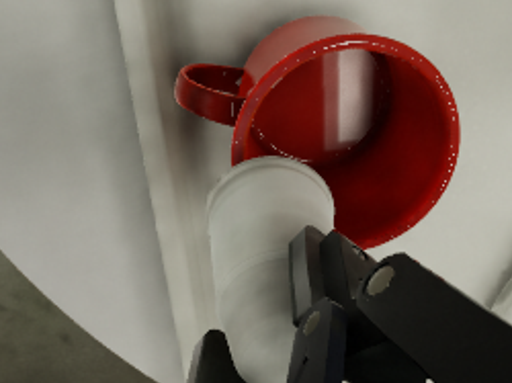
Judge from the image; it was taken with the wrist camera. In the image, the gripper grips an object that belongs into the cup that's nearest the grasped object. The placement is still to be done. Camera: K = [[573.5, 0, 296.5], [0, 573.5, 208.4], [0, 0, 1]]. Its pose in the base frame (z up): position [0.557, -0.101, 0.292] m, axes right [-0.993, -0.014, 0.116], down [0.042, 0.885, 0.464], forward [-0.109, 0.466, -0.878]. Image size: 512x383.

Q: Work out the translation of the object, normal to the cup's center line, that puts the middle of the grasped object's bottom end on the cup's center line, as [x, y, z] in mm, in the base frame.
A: [-33.6, -10.0, 0.0]
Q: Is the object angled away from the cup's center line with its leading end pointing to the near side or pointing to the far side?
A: Near side
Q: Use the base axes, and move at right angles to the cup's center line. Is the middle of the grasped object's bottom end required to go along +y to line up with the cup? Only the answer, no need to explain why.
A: No
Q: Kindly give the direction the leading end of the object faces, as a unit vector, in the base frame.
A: [0.00, -0.07, -1.00]
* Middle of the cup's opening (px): [350, 155]
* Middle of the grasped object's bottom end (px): [269, 213]
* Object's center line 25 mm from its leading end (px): [275, 255]
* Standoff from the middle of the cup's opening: 0.026 m
